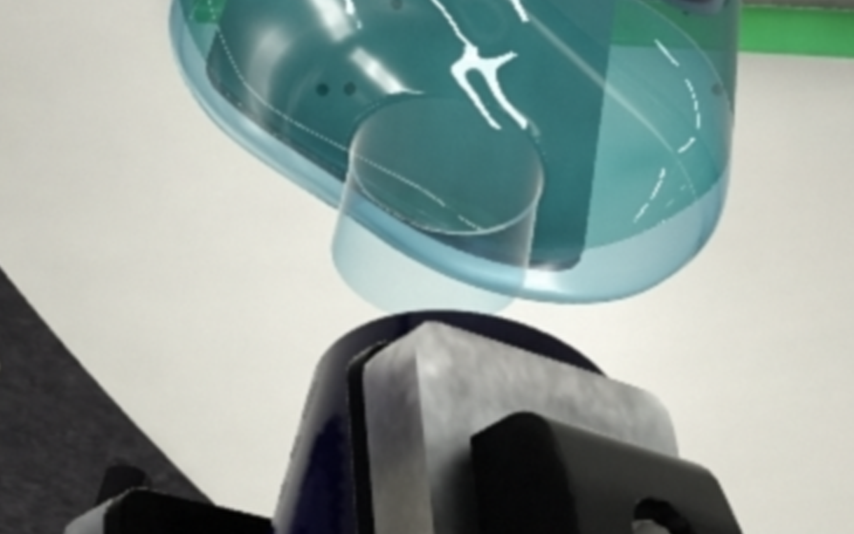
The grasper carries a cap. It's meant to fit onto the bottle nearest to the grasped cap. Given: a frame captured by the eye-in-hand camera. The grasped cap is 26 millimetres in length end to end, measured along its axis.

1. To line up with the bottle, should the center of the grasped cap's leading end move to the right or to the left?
left
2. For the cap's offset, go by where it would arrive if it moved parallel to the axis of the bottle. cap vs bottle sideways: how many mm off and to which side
5 mm, right
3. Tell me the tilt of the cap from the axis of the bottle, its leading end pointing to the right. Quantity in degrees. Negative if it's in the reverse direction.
+1
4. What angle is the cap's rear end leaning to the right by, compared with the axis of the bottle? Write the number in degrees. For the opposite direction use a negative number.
-1
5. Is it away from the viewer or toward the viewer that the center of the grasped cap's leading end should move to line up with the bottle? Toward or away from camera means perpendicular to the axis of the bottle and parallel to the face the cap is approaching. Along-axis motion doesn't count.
away
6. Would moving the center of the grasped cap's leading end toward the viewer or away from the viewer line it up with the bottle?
away
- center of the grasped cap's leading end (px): (469, 412)
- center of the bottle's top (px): (450, 165)
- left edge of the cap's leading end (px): (311, 380)
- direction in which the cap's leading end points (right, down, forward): [0.19, -0.75, 0.63]
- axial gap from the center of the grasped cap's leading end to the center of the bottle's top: 25 mm
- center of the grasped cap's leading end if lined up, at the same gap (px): (399, 418)
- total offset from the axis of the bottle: 5 mm
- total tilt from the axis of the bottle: 1 deg
